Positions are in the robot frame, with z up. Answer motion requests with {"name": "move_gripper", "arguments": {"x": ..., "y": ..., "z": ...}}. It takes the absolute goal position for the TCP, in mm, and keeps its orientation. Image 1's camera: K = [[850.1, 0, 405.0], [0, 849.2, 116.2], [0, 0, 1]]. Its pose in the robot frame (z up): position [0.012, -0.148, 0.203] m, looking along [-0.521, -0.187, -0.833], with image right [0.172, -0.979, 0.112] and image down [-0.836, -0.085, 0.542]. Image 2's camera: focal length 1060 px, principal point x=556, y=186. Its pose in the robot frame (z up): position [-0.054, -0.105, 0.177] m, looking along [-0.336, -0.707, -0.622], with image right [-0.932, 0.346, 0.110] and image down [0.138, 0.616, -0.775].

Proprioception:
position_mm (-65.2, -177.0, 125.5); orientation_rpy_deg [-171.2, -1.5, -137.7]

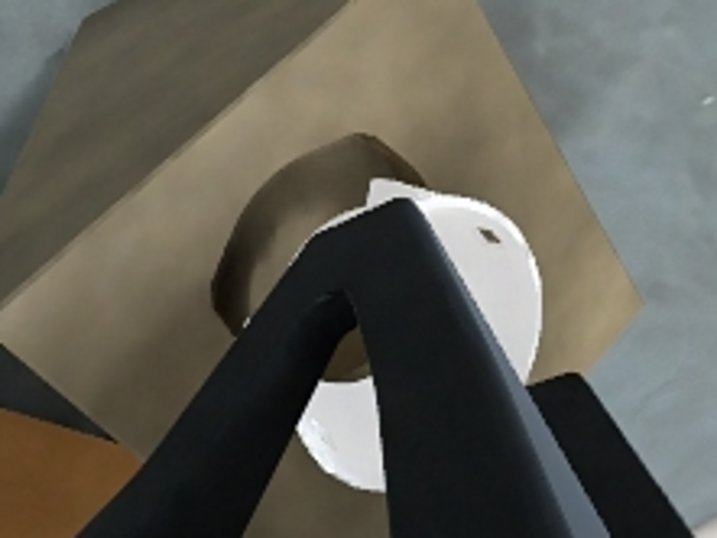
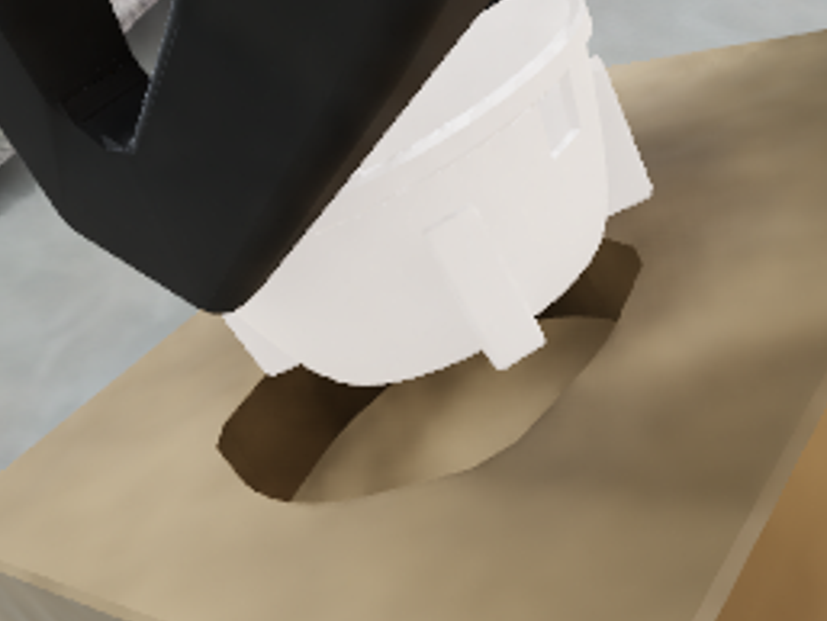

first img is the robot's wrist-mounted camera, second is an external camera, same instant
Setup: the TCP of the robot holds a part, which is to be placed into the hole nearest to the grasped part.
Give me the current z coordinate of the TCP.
125.5
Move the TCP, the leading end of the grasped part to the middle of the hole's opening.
{"name": "move_gripper", "arguments": {"x": -61.7, "y": -173.6, "z": 121.6}}
